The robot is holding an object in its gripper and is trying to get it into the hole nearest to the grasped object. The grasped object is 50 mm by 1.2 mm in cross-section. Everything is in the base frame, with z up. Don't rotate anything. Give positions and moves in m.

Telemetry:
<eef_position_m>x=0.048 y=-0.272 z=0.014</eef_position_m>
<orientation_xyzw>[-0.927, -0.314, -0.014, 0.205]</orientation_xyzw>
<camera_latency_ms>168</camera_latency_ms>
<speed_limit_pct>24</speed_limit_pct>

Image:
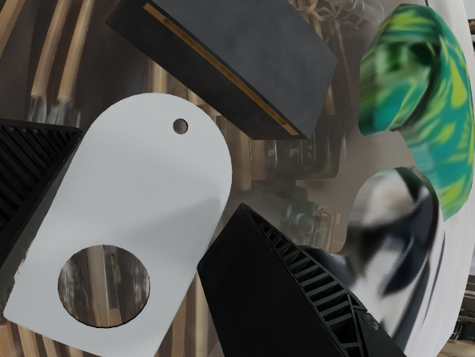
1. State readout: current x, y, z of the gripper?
x=0.048 y=-0.272 z=0.014
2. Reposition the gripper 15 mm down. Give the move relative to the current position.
x=0.000 y=0.000 z=-0.015
